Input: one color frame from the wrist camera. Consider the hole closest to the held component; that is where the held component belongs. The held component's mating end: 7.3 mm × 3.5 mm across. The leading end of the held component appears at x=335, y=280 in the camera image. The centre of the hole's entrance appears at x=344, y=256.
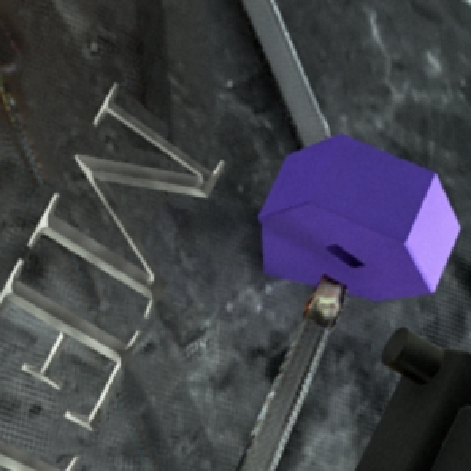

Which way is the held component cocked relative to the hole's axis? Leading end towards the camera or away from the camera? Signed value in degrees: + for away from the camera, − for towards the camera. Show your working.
Leading end at x=335, y=280
30 mm back along its center line: x=283, y=404
If it were straight, that would be at x=281, y=403
The difference has a component of 0.4 px away from the camera
At about 1.11 px/mm, that's 0.4 / 1.11 = 0.4 mm
Its back end leans asin(0.4 / 30) = 1° that way, so its leading end points towards the camera
Final answer: -1
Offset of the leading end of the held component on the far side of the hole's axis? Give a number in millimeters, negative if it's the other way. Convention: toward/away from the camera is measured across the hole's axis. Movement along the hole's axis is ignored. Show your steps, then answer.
Leading end at x=335, y=280, hole at x=344, y=256
Gap along the axis ≈ 4.6 mm
Pushed straight in, it lands at x=343, y=262
Its miss has a component of 5.5 px away from the camera
Scale that way ≈ 1.81 px/mm
Offset = 5.5 / 1.81 = 3.0 mm
Final answer: 3.0
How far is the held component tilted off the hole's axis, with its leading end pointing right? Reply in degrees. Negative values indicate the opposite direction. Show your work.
Leading end at x=335, y=280
30 mm back along its center line: x=283, y=404
If it were straight, that would be at x=281, y=403
The difference has a component of 2.0 px right
At about 4.76 px/mm, that's 2.0 / 4.76 = 0.4 mm
Its back end leans asin(0.4 / 30) = 1° that way, so its leading end points left
Final answer: -1
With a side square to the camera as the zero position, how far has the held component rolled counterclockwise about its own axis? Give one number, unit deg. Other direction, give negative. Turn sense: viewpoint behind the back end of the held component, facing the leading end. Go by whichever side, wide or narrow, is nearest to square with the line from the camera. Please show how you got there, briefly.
Across its leading end, its midline runs from x=323, y=273 to x=348, y=287
Square to the camera, that would run from x=321, y=274 to x=349, y=286
So it's rolled about 19° clockwise
Final answer: -19
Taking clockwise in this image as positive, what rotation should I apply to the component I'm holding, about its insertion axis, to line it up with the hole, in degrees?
+10°
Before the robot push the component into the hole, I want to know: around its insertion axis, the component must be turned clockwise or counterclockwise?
Clockwise
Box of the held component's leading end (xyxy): [322, 273, 348, 287]
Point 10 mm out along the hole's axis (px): x=326, y=296
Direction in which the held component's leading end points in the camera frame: [0.39, -0.90, 0.21]
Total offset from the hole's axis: 3.1 mm
